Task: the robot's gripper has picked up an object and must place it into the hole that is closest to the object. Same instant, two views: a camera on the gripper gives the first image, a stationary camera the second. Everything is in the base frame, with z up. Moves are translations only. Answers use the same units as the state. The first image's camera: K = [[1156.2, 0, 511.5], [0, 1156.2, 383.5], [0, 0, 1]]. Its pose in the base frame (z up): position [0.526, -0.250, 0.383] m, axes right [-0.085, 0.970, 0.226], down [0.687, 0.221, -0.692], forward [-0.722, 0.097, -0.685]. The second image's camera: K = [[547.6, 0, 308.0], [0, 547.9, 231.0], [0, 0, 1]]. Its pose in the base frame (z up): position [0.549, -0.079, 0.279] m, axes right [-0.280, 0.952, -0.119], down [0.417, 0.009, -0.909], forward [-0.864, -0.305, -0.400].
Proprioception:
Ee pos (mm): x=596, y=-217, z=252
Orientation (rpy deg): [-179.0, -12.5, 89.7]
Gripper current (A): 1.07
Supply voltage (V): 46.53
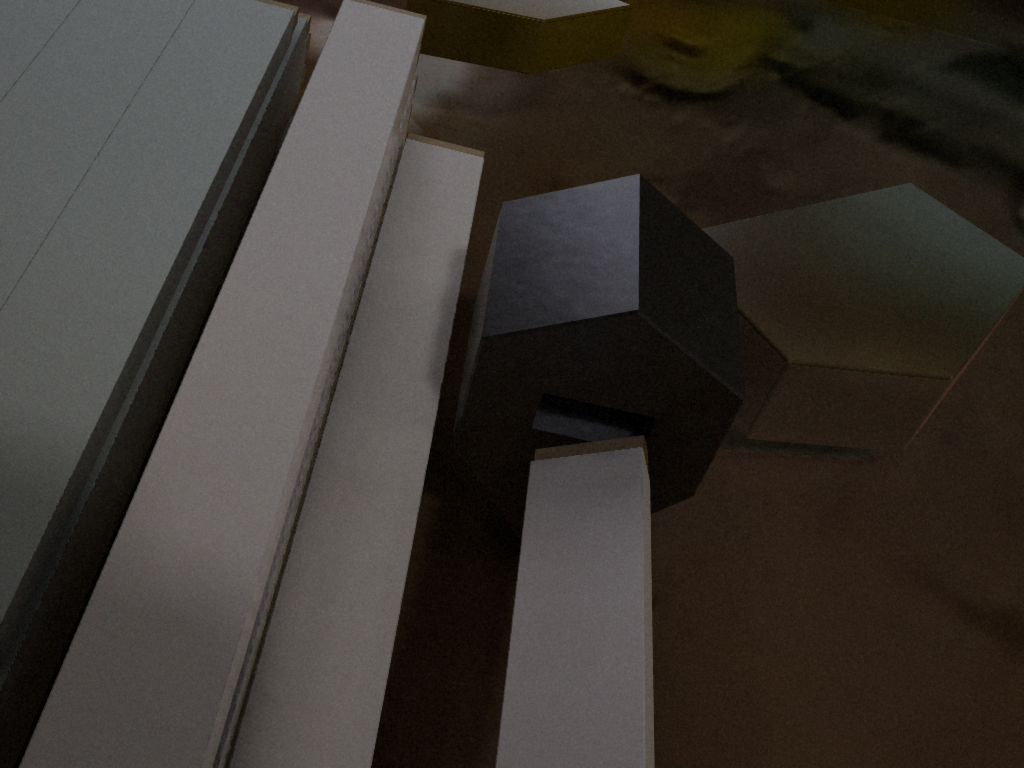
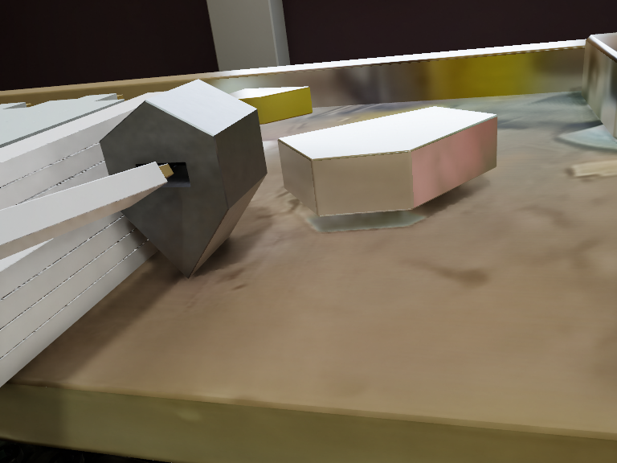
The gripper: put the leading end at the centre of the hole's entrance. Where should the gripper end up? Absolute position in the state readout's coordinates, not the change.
x=588, y=-217, z=252
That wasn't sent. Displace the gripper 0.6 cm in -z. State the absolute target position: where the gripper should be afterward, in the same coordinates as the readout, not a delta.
x=596, y=-217, z=246
